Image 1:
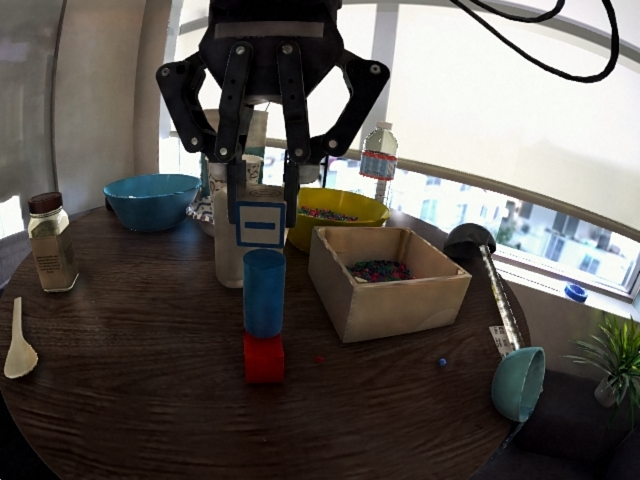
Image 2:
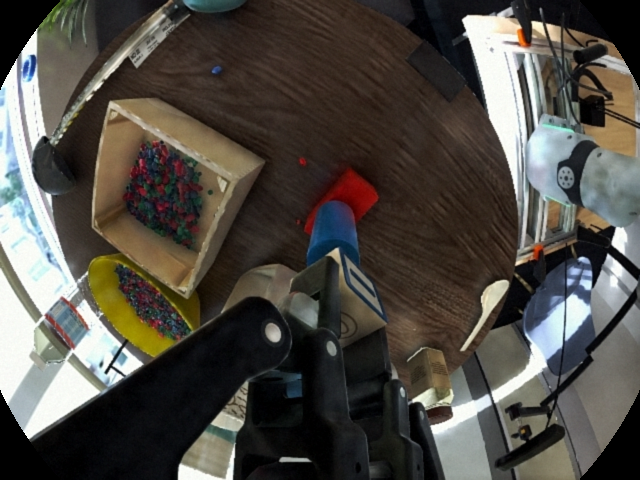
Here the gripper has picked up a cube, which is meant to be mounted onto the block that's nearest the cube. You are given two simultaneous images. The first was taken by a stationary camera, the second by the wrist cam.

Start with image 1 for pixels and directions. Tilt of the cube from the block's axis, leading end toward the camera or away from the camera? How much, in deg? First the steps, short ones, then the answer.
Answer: If it were straight, the cube would be seen about 67° from end-on
It's seen about 63° from end-on
Its tail end leans 67 - 63 = 4° toward the camera, so its leading end points away from the camera
Answer: away, 4 degrees
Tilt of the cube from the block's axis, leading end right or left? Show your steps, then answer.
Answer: Leading end at (264, 236)
20 mm back along its center line: (264, 207)
If it were straight, that would be at (266, 206)
The difference has a component of 2.1 px left
At about 1.59 px/mm, that's 2.1 / 1.59 = 1.3 mm
Its tail end leans asin(1.3 / 20) = 4° that way, so its leading end points right
Answer: right
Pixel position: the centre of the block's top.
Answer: (264, 257)
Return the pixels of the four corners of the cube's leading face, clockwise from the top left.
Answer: (248, 225), (289, 227), (283, 249), (236, 246)
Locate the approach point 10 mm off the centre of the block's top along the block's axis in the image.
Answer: (265, 244)
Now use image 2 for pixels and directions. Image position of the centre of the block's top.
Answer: (333, 263)
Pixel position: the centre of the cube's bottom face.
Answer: (332, 281)
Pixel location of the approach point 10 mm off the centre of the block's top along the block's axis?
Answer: (332, 274)
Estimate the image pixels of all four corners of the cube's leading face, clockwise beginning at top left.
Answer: (289, 279), (339, 244), (374, 282), (326, 312)
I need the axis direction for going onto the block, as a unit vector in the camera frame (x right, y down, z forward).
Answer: [0.07, -0.48, 0.87]
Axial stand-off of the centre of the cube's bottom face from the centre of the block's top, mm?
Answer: 15.4 mm
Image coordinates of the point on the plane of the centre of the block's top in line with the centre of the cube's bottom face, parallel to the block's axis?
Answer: (333, 264)
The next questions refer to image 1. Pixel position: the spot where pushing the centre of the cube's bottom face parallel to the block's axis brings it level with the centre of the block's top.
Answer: (263, 257)
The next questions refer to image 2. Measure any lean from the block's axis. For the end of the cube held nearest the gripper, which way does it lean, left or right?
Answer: right
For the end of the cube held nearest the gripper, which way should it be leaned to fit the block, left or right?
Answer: left
